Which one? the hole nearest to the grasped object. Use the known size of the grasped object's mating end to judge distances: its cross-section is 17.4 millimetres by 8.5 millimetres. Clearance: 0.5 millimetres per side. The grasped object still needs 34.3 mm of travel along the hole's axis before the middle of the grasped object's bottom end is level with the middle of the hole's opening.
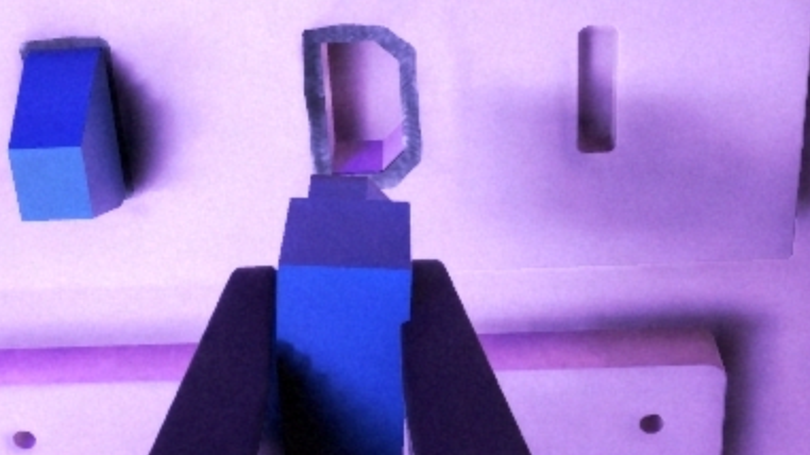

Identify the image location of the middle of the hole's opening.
[363, 109]

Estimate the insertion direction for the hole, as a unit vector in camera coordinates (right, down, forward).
[0.07, -0.47, 0.88]

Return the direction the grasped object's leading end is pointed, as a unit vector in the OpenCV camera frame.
[0.06, -0.36, 0.93]

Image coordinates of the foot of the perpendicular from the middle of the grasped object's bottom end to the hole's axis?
[354, 251]

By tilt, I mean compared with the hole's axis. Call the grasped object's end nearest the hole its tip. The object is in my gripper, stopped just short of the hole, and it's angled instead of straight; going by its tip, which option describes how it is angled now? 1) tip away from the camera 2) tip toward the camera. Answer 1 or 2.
1

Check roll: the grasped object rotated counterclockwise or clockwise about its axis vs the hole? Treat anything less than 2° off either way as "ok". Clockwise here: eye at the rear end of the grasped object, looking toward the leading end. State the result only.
Clockwise

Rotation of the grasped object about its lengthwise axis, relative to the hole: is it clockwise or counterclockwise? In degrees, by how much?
Clockwise, 5°

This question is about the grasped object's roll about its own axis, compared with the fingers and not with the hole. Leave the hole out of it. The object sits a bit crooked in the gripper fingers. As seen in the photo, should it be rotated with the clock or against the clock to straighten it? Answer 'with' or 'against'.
against

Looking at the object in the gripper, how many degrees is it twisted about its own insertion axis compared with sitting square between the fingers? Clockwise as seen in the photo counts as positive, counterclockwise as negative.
5°

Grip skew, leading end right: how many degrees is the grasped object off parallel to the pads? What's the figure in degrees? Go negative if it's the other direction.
0
